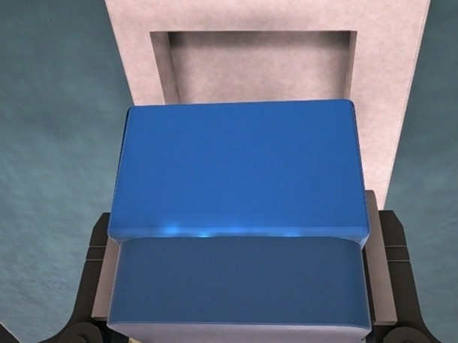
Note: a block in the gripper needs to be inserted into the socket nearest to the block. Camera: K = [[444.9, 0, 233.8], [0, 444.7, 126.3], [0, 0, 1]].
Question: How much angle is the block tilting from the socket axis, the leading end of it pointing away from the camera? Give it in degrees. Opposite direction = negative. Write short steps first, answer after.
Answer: If it were straight, the block would be seen about 45° from end-on
It's seen about 62° from end-on
Its rear end leans 62 - 45 = 17° farther from the camera, so its leading end points closer to the camera
Final answer: -17
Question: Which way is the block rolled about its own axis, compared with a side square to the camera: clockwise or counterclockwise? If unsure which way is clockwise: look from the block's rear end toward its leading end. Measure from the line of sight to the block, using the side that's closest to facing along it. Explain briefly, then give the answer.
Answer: Across its leading end, its midline runs from (154, 158) to (340, 154)
Square to the camera, that would run from (153, 154) to (339, 157)
So it's rolled about 4° counterclockwise
Final answer: counterclockwise
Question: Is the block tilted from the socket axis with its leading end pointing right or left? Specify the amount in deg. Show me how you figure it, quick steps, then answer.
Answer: Leading end at (246, 156)
50 mm back along its center line: (243, 315)
If it were straight, that would be at (224, 295)
The difference has a component of 23.0 px right
At about 3.78 px/mm, that's 23.0 / 3.78 = 6.1 mm
Its rear end leans asin(6.1 / 50) = 7° that way, so its leading end points left
Final answer: left, 7°
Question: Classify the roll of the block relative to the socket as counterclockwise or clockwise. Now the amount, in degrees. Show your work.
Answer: Across its leading end, its midline runs from (154, 158) to (340, 154)
Matched to the socket, that would run from (154, 158) to (341, 153)
So it's rolled about 0°
Final answer: 0°
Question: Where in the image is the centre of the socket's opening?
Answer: (254, 111)
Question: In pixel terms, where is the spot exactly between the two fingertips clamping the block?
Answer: (245, 207)
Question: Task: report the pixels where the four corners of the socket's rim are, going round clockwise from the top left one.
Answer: (149, 31), (357, 30), (340, 177), (180, 170)
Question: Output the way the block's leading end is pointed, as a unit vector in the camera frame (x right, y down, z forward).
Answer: [0.03, -0.85, 0.53]
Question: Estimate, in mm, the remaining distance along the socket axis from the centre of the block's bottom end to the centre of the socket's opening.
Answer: 23.7 mm
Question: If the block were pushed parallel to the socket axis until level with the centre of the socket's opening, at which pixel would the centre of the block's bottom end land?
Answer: (252, 111)
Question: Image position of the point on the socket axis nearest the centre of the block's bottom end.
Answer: (247, 156)
